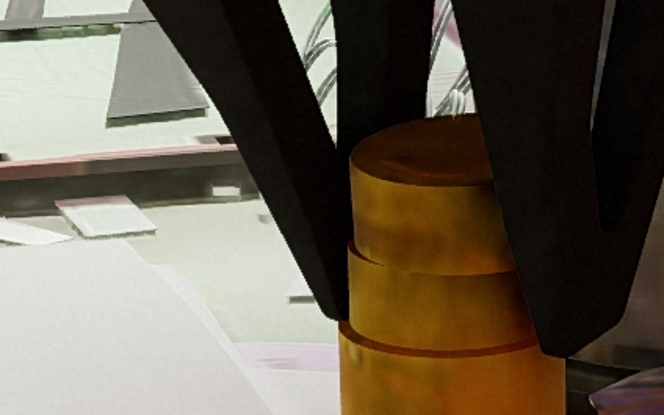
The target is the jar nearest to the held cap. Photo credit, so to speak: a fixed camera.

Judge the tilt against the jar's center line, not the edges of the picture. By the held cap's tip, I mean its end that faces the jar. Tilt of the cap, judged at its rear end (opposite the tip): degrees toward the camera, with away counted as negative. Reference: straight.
3.1°
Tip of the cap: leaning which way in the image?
Right
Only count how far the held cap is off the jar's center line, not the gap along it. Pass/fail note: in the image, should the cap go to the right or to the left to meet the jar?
To the left
